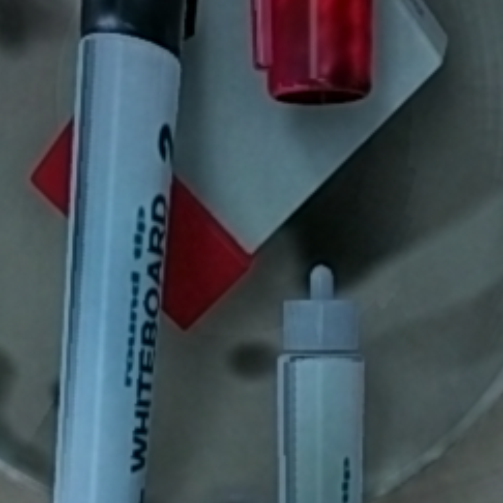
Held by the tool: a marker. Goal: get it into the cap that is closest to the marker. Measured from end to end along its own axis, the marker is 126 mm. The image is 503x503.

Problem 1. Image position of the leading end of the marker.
(321, 265)
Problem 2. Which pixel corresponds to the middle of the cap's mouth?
(319, 97)
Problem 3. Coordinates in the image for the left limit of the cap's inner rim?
(274, 98)
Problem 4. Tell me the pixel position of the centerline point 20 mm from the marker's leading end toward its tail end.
(320, 403)
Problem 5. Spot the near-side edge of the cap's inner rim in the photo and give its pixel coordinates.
(319, 90)
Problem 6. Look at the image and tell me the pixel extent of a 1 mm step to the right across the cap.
7.0
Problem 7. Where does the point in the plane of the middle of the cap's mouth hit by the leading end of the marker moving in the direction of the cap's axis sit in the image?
(320, 95)
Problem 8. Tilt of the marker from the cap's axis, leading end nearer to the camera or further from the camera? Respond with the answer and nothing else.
Further
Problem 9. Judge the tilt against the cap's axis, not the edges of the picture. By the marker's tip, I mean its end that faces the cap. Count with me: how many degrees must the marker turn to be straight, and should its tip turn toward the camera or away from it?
5 degrees, toward the camera.
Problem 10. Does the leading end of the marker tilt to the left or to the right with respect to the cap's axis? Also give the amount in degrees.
1° right
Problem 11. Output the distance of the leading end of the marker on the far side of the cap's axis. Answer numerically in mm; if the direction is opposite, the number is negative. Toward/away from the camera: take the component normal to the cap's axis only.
-2
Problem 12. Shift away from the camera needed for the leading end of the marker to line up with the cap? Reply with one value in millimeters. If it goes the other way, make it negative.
2
